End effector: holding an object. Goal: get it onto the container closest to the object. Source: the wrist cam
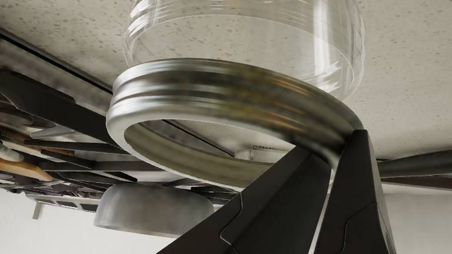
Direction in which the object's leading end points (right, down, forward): [0.21, -0.92, 0.35]
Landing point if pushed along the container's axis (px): (240, 88)

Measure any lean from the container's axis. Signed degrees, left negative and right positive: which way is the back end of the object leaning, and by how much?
-4°

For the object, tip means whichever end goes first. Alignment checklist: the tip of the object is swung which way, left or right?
right
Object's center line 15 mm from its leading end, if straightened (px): (230, 163)

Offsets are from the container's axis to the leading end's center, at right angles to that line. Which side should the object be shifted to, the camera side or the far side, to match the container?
The camera side, 8.2 mm.

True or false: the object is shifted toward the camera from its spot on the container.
False

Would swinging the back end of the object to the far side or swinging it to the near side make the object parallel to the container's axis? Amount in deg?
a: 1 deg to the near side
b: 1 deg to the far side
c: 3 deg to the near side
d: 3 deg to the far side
d

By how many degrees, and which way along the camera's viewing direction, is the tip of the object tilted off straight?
3° away from the camera
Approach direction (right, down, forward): [0.13, -0.94, 0.30]
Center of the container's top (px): (239, 79)
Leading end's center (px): (235, 123)
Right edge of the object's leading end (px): (358, 148)
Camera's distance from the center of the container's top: 14.3 cm

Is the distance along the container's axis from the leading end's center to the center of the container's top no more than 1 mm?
No
